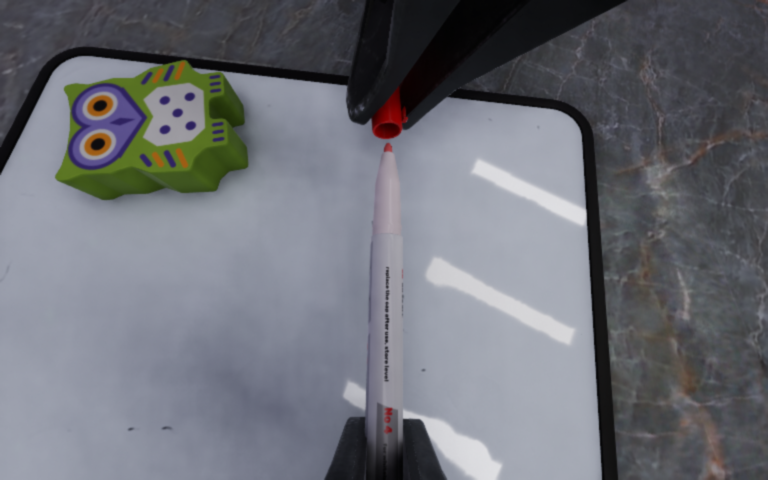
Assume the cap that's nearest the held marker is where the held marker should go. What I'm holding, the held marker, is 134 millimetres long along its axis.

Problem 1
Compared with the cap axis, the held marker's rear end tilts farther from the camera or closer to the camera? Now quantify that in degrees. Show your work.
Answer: If it were straight, the held marker would be seen about 58° from end-on
It's seen about 58° from end-on
Its rear end leans 58 - 58 = 0°
Answer: 0°
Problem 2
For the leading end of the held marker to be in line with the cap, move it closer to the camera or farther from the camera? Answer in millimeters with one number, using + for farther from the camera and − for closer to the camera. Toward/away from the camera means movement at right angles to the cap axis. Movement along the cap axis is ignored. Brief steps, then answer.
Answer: Leading end at (388,143), cap at (387,130)
Gap along the axis ≈ 6.4 mm
Pushed straight in, it lands at (387,126)
Its miss has a component of 3.9 px closer to the camera
Scale that way ≈ 1.75 px/mm
Offset = 3.9 / 1.75 = 2.2 mm
Answer: 2.2
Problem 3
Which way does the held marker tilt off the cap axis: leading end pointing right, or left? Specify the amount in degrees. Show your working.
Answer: Leading end at (388,143)
50 mm back along its center line: (386,294)
If it were straight, that would be at (399,293)
The difference has a component of 13.5 px left
At about 3.38 px/mm, that's 13.5 / 3.38 = 4.0 mm
Its rear end leans asin(4.0 / 50) = 5° that way, so its leading end points right
Answer: Right, 5°
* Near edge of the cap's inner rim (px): (386,122)
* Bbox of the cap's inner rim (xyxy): [374, 122, 399, 138]
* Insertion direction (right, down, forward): [-0.06, -0.97, 0.24]
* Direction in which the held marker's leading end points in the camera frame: [0.02, -0.97, 0.25]
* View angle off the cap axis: 56°
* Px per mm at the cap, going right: 2.9
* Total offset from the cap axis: 2.2 mm
